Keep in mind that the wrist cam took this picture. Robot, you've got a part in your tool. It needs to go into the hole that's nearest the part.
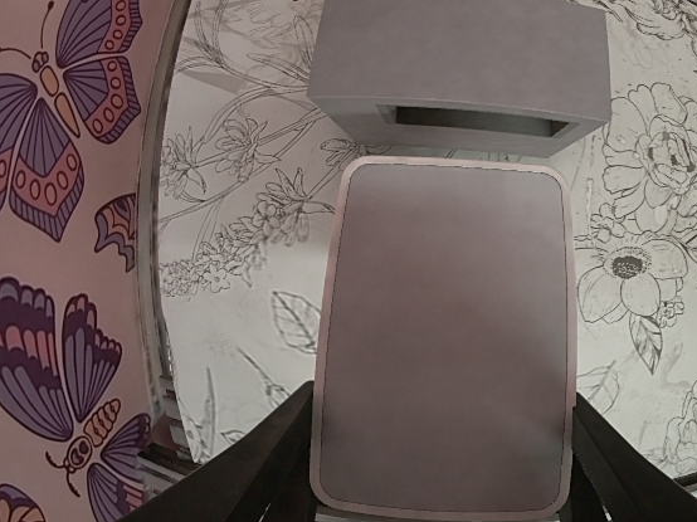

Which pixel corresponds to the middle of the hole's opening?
[476, 121]

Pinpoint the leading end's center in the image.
[456, 175]

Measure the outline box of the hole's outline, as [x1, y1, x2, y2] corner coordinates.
[386, 105, 570, 137]

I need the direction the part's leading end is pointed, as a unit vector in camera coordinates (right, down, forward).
[0.06, -0.94, 0.32]

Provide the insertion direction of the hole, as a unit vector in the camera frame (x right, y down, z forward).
[0.07, -1.00, -0.05]

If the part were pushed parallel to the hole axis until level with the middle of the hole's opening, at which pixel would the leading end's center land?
[461, 93]

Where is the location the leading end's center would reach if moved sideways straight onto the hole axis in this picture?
[472, 187]

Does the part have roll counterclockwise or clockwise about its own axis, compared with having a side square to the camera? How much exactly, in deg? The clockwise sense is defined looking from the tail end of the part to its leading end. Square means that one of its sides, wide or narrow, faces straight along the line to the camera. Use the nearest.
Clockwise, 1 degree

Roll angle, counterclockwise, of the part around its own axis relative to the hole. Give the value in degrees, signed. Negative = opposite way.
1

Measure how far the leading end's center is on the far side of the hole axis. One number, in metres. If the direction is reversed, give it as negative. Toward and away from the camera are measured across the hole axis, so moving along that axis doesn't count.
-0.0311

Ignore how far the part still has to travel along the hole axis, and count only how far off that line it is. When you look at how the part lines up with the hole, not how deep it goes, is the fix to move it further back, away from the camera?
Yes

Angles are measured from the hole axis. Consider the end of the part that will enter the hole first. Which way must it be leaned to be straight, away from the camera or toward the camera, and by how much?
Toward the camera, 22°

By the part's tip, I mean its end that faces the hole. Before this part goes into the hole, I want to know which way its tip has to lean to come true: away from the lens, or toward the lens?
Toward the lens

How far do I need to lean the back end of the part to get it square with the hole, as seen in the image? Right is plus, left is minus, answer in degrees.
-2°

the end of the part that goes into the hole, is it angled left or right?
left

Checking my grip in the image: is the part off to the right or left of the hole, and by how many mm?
Left, 6.2 mm

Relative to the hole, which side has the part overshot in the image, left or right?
Left
